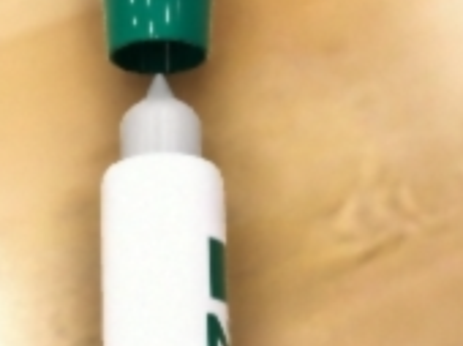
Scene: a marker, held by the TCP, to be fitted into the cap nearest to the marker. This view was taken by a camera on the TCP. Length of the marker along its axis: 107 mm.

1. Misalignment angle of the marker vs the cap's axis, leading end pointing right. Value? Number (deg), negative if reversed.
-0.7
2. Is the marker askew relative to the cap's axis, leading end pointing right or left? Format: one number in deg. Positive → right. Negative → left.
-0.7
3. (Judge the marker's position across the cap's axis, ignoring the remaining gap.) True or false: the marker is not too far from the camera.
False
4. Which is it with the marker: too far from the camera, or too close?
Too far from the camera, 1.8 mm.
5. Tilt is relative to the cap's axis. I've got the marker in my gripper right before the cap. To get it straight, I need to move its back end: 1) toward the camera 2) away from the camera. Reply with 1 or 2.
2
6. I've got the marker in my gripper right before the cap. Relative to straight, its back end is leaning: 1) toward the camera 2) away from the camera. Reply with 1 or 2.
1
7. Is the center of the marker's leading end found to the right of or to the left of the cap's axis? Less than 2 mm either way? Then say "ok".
ok
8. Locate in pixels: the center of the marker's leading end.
(159, 75)
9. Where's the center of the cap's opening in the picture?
(158, 57)
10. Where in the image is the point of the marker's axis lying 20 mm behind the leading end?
(162, 203)
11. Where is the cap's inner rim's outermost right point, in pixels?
(205, 56)
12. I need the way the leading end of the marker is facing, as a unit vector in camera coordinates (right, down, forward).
[-0.02, -0.95, 0.31]
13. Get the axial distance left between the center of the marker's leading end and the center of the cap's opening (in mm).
2.1
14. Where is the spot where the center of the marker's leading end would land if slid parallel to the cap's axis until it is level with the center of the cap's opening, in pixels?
(158, 61)
